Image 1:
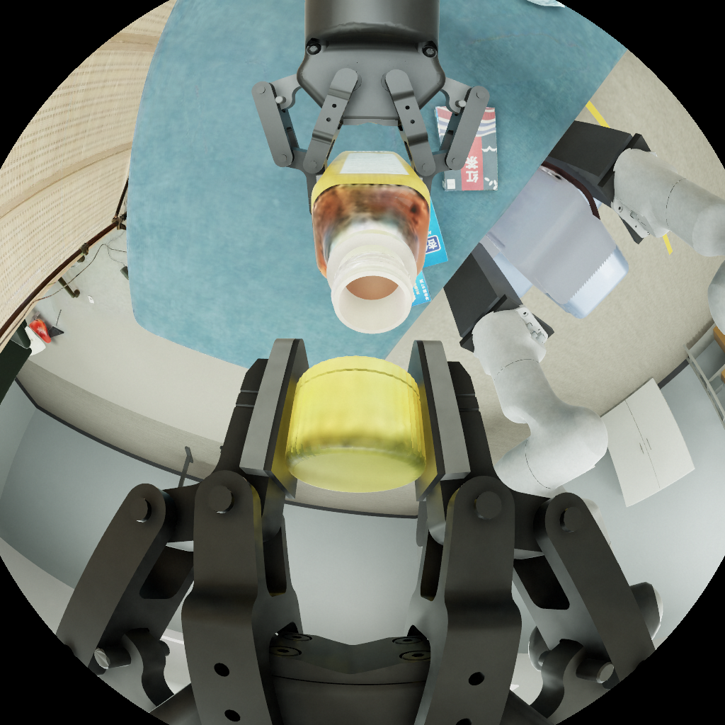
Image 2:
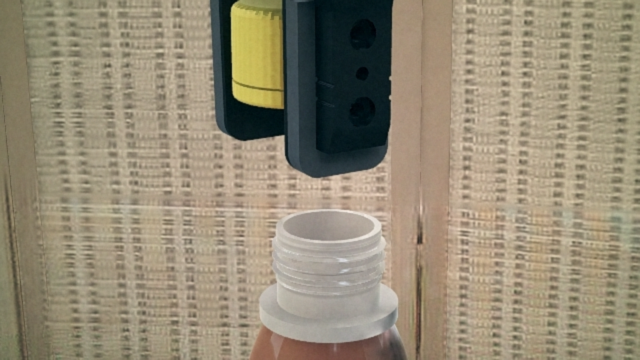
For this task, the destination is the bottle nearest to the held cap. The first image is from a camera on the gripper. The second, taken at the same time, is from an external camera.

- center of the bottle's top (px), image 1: (372, 304)
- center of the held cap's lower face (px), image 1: (357, 395)
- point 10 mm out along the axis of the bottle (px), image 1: (372, 325)
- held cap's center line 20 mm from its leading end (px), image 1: (355, 470)
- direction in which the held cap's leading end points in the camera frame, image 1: [0.01, -0.75, 0.66]
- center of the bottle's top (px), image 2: (328, 225)
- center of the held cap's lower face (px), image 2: (300, 95)
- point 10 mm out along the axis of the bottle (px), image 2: (328, 184)
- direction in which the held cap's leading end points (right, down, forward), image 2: [0.01, 0.96, 0.29]
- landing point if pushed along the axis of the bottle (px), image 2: (301, 224)
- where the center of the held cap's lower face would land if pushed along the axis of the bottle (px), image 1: (359, 317)
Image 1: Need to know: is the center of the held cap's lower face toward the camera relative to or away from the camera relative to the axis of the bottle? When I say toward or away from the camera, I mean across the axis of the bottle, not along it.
away
